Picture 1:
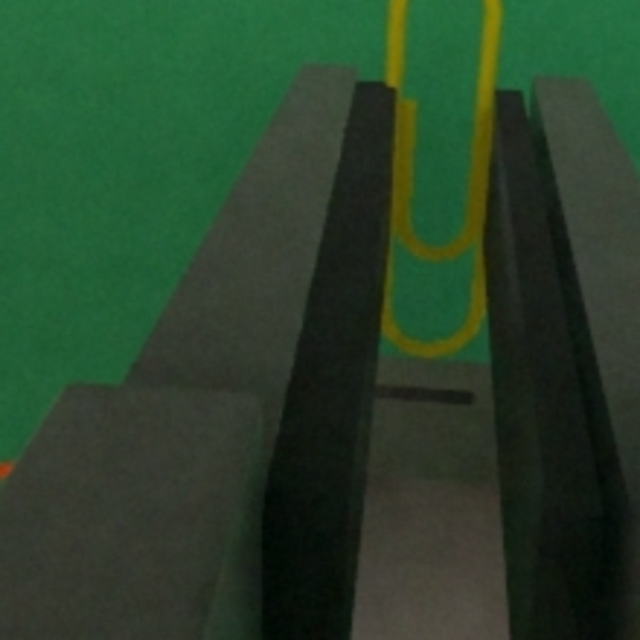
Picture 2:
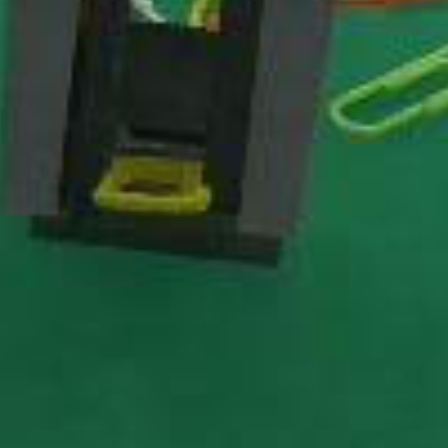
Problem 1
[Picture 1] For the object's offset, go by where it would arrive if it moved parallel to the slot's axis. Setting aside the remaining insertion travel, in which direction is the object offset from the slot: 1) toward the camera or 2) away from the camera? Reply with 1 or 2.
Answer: 2
